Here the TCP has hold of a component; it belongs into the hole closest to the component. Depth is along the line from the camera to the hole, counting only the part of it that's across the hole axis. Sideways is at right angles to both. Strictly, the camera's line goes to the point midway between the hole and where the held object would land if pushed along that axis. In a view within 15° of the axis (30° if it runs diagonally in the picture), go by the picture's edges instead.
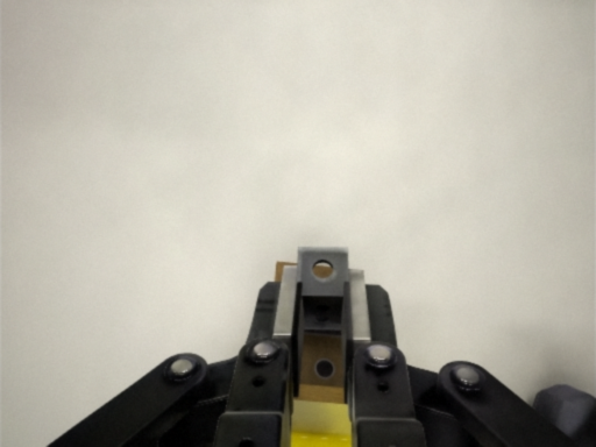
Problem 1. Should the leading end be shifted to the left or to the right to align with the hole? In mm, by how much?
1 mm right

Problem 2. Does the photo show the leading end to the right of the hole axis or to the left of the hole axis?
left

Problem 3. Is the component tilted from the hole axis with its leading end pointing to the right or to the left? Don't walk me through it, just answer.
right

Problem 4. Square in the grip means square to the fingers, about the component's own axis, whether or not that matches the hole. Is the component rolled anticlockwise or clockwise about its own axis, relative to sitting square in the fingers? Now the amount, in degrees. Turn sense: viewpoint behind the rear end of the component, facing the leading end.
0°

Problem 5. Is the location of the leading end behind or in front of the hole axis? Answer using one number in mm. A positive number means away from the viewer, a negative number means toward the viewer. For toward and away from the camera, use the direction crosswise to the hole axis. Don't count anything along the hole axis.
-1
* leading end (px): [322, 325]
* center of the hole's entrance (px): [325, 326]
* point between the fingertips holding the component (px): [322, 290]
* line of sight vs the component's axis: 22°
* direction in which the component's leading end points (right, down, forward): [0.04, 0.55, 0.83]
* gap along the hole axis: 3 mm
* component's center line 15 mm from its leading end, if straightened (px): [329, 307]
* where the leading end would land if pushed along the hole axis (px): [321, 328]
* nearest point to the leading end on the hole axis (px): [327, 323]
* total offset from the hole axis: 2 mm
